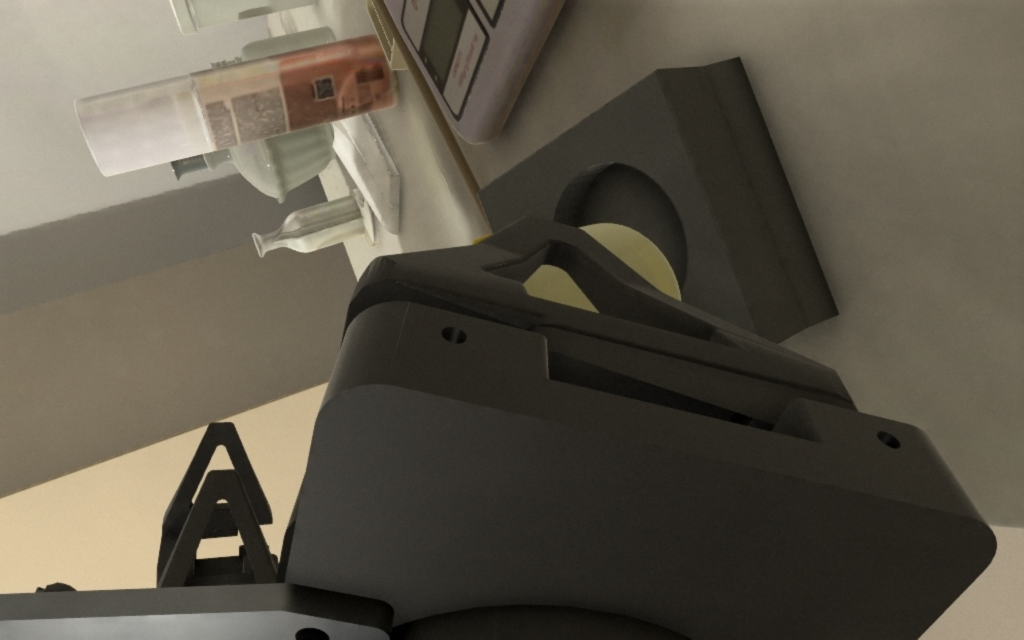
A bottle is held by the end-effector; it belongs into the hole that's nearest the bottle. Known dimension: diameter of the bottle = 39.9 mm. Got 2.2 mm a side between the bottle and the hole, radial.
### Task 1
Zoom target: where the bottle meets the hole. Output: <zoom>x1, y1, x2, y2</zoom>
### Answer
<zoom>390, 70, 790, 470</zoom>
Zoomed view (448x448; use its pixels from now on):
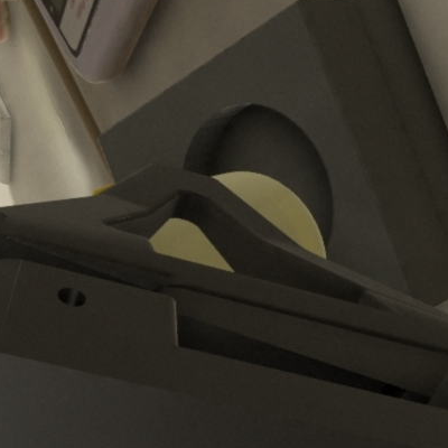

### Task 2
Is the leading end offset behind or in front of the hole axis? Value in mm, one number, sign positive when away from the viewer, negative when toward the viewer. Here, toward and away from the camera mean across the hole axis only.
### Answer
-0.3

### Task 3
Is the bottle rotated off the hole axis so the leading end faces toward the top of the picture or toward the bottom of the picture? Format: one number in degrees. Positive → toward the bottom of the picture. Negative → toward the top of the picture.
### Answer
1

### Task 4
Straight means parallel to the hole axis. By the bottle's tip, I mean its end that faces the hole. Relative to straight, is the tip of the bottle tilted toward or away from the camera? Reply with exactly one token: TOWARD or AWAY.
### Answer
AWAY
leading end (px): x=253, y=257
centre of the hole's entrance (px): x=251, y=200
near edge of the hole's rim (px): x=327, y=172
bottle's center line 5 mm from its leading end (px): x=240, y=262
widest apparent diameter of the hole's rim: 191 px
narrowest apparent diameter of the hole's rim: 147 px
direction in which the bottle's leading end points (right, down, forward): [0.67, -0.23, 0.70]
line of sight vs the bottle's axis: 37°
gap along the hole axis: 6.0 mm
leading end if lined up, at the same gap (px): x=235, y=205
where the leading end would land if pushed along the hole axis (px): x=269, y=251
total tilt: 4°
